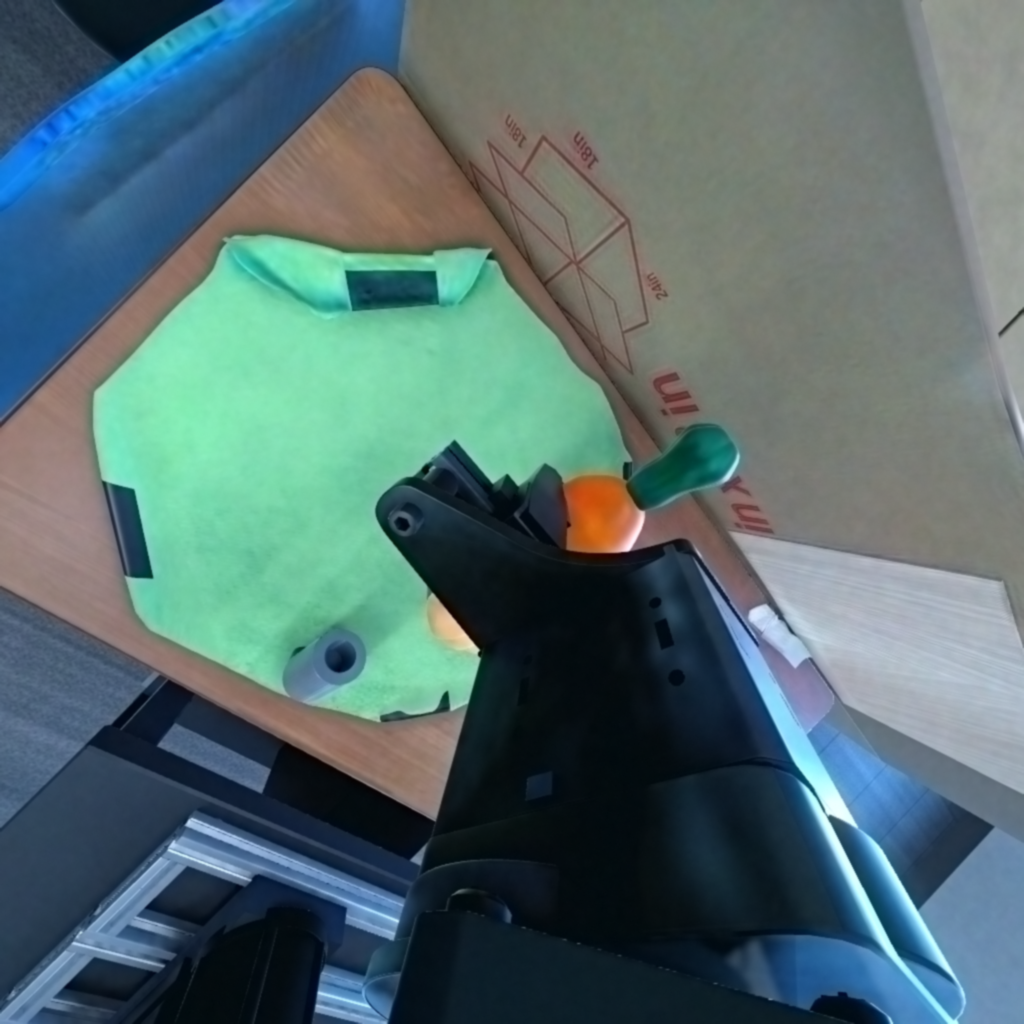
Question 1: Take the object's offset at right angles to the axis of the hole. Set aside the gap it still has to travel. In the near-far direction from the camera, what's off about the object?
It's too near the camera.
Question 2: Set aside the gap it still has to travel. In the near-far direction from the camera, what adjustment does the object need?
Move it farther from the camera.
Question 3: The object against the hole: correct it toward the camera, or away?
away
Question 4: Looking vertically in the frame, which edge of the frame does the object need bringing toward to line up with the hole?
The top edge
